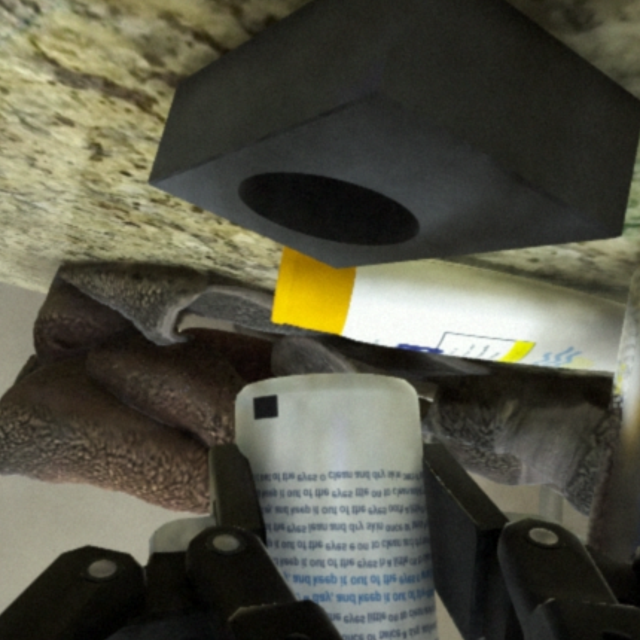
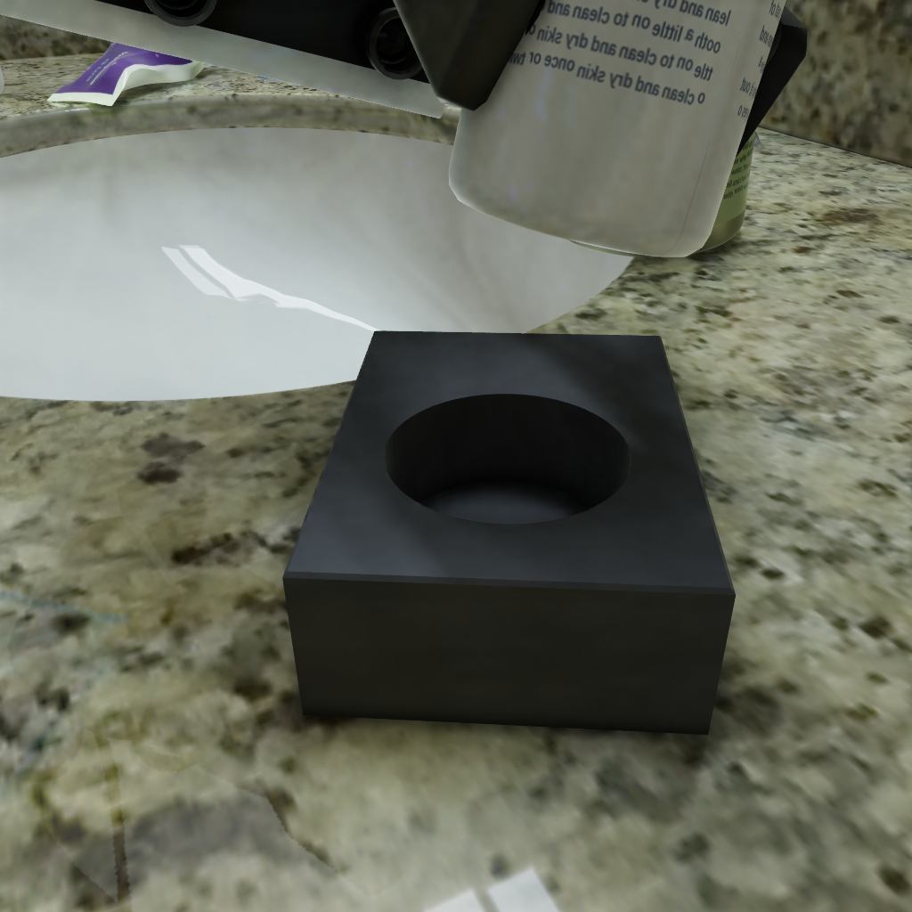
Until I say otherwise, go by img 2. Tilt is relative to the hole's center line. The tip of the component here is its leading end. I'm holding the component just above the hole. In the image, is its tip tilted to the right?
No

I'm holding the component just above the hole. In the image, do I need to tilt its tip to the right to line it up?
Yes

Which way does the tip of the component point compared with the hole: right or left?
Left

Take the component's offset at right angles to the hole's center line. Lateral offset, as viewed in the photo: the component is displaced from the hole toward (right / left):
Right

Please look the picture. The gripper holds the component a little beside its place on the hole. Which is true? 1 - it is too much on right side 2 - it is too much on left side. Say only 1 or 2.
1

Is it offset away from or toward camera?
Away

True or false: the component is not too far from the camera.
False

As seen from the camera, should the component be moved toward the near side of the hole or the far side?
near

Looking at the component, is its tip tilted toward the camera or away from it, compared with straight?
toward

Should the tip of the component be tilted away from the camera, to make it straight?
Yes
